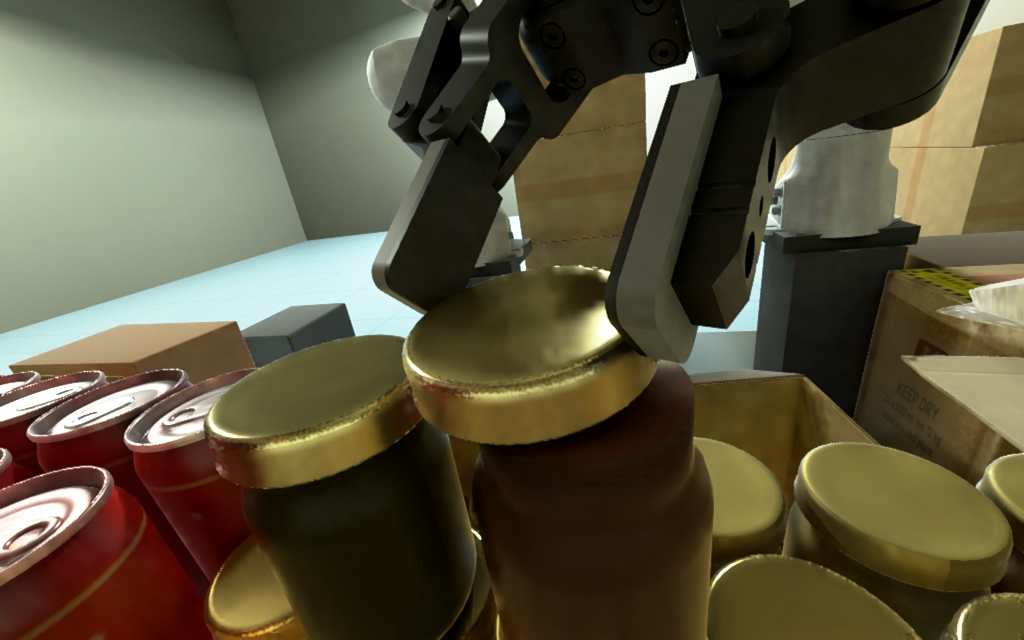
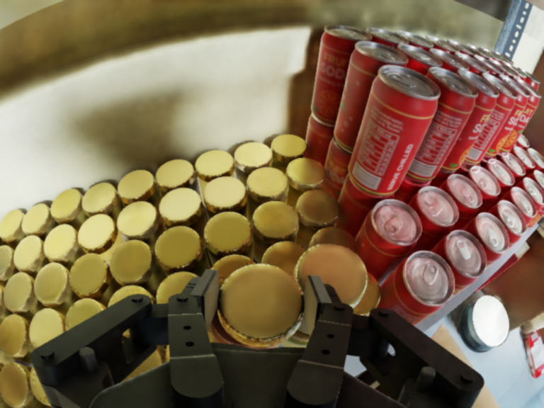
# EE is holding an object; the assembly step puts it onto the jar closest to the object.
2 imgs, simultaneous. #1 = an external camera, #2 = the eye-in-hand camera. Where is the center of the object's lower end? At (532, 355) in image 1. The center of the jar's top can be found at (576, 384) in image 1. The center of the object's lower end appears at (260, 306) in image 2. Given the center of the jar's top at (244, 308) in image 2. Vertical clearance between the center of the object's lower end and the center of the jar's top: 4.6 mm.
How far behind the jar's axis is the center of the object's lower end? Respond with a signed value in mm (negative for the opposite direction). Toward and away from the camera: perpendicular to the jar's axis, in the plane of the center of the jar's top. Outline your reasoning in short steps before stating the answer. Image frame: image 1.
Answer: Image 1: leading end at (532, 355), jar at (576, 384)
Image 2: leading end at (260, 306), jar at (244, 308)
Let g be the gap along the axis, d the offset away from image 1's camera, and s the offset to the right in image 1
s ≈ -8.4 mm
In image 1 it looks 6.6 mm out along the axis: 0.85 g + 0.52 d + 0.03 s = 6.6
In image 2 it looks -0.1 mm out along the axis: 0.3 g - 0.87 d - 0.39 s = -0.1
Solving: g = 4.7 mm, d = 5.5 mm
Answer: 5.5
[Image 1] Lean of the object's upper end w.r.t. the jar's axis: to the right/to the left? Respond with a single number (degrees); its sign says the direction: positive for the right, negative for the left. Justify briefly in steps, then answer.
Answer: Leading end at (532, 355)
10 mm back along its center line: (522, 314)
If it were straight, that would be at (525, 311)
The difference has a component of 3.7 px to the left
At about 4.97 px/mm, that's 3.7 / 4.97 = 0.7 mm
Its upper end leans asin(0.7 / 10) = 4° that way, so its leading end points to the right
Answer: -4
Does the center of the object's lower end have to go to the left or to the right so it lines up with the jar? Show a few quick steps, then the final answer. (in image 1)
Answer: Leading end at (532, 355), jar at (576, 384)
Gap along the axis ≈ 4.6 mm
Pushed straight on, it lands at (534, 374)
Its miss has a component of 40.5 px to the left
Scale that way ≈ 4.83 px/mm
Offset = 40.5 / 4.83 = 8.4 mm
Answer: right
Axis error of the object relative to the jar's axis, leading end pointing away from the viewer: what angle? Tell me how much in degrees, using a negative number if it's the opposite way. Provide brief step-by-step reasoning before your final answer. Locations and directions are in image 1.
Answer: Leading end at (532, 355)
10 mm back along its center line: (522, 314)
If it were straight, that would be at (525, 311)
The difference has a component of 1.6 px toward the viewer
At about 1.78 px/mm, that's 1.6 / 1.78 = 0.9 mm
Its upper end leans asin(0.9 / 10) = 5° that way, so its leading end points away from the viewer
Answer: 5
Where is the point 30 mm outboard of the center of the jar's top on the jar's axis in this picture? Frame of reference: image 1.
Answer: (562, 235)
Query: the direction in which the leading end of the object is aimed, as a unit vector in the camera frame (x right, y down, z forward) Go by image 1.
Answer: [0.22, 0.87, 0.44]
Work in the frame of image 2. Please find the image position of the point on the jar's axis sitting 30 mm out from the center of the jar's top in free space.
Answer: (241, 291)
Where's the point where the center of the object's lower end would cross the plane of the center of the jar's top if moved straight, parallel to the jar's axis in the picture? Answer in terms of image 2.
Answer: (260, 309)
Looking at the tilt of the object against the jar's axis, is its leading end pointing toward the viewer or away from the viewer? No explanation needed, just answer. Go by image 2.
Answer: toward
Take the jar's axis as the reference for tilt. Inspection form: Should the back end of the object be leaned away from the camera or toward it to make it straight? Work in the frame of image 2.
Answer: The back end should be leaned 7° toward the camera.
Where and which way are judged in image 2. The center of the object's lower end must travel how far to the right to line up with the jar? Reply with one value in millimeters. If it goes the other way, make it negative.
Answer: -10.0
